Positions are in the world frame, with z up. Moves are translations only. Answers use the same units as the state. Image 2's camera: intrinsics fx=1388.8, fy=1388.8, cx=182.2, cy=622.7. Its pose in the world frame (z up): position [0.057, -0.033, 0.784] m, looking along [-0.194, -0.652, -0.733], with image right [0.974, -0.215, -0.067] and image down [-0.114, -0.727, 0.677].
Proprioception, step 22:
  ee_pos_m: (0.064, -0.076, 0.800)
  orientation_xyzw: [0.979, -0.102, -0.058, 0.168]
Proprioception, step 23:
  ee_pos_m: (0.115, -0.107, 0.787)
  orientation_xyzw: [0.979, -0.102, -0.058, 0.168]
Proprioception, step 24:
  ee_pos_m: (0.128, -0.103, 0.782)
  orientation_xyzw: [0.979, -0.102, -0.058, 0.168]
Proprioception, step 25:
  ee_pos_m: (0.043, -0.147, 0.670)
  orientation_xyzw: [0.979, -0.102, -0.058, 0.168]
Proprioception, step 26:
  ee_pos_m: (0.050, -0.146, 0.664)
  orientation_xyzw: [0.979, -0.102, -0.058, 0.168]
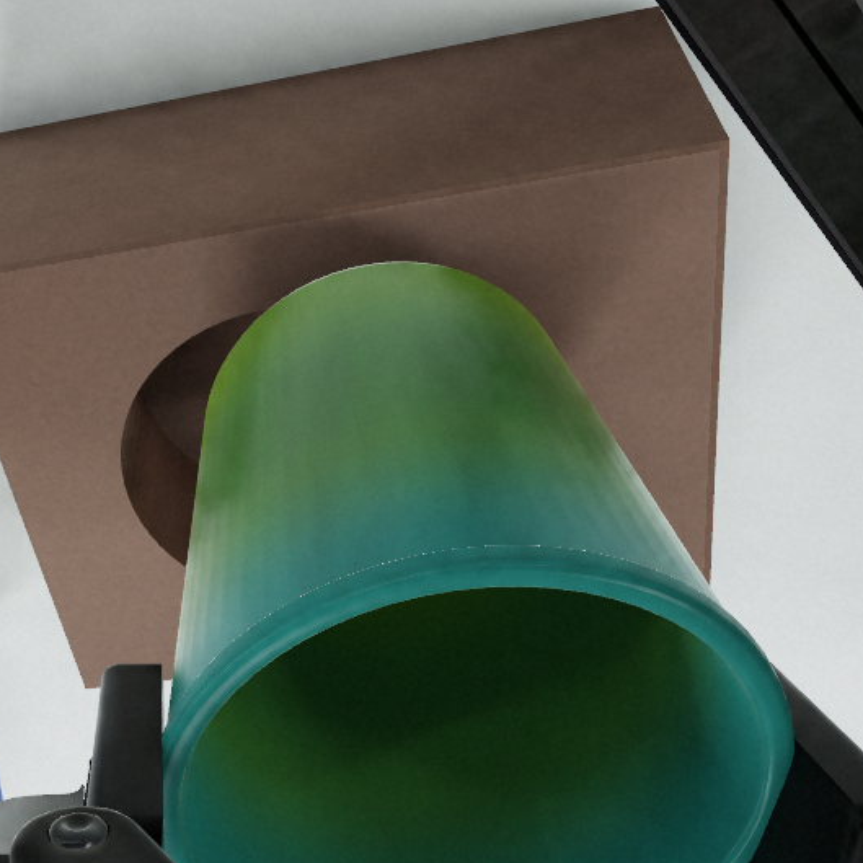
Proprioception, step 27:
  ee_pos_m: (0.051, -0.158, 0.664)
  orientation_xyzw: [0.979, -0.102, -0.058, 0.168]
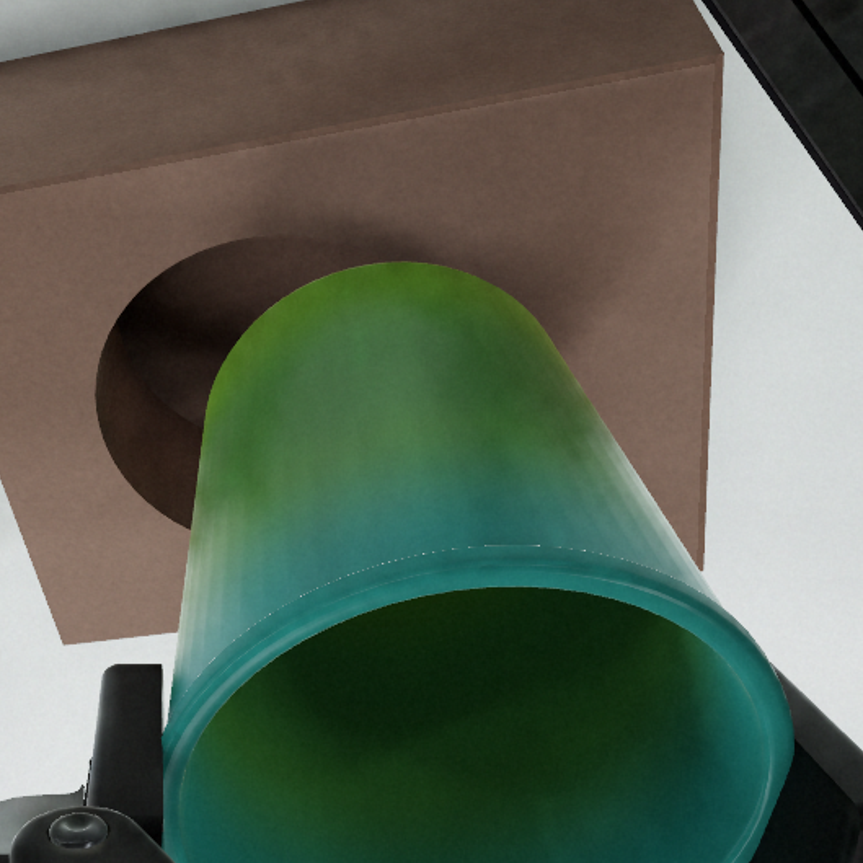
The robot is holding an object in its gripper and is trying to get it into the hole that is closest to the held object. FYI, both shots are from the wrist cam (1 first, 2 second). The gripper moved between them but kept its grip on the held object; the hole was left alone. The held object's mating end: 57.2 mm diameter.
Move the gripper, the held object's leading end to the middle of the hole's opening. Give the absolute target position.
(0.035, -0.161, 0.652)
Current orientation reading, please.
[0.979, -0.102, -0.058, 0.168]
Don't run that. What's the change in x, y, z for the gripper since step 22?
(-0.013, -0.082, -0.136)
